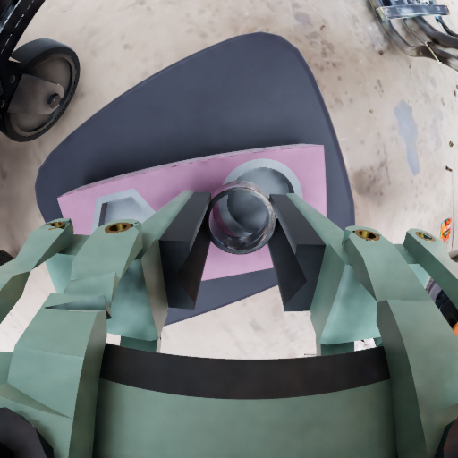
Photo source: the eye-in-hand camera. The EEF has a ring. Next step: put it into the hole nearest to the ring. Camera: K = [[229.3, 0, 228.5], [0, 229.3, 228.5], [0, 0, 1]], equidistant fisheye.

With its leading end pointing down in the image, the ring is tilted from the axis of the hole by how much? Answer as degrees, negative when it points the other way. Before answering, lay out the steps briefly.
Leading end at (239, 212)
10 mm back along its center line: (239, 219)
If it were straight, that would be at (243, 219)
The difference has a component of 0.2 px down in the image
At about 2.25 px/mm, that's 0.2 / 2.25 = 0.1 mm
Its back end leans asin(0.1 / 10) = 1° that way, so its leading end points up in the image
Answer: -1

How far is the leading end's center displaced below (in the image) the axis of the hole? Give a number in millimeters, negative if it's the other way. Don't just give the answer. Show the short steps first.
Leading end at (239, 212), hole at (262, 202)
Gap along the axis ≈ 3.8 mm
Pushed straight in, it lands at (238, 209)
Its miss has a component of 7.0 px down in the image
Scale that way ≈ 2.01 px/mm
Offset = 7.0 / 2.01 = 3.5 mm
Answer: 3.5

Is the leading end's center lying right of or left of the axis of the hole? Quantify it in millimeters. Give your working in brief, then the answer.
Leading end at (239, 212), hole at (262, 202)
Gap along the axis ≈ 3.8 mm
Pushed straight in, it lands at (238, 209)
Its miss has a component of 23.5 px left
Scale that way ≈ 2.06 px/mm
Offset = 23.5 / 2.06 = 11.4 mm
Answer: 11.4 mm left

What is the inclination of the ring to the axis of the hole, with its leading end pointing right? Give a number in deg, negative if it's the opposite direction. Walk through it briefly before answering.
Leading end at (239, 212)
10 mm back along its center line: (239, 219)
If it were straight, that would be at (243, 219)
The difference has a component of 3.0 px left
At about 2.35 px/mm, that's 3.0 / 2.35 = 1.3 mm
Its back end leans asin(1.3 / 10) = 7° that way, so its leading end points right
Answer: 7

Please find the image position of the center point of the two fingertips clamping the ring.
(239, 217)

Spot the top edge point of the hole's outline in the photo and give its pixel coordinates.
(263, 167)

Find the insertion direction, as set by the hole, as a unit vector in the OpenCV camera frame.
[-0.09, -0.36, 0.93]

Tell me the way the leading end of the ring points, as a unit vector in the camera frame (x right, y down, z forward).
[0.04, -0.37, 0.93]
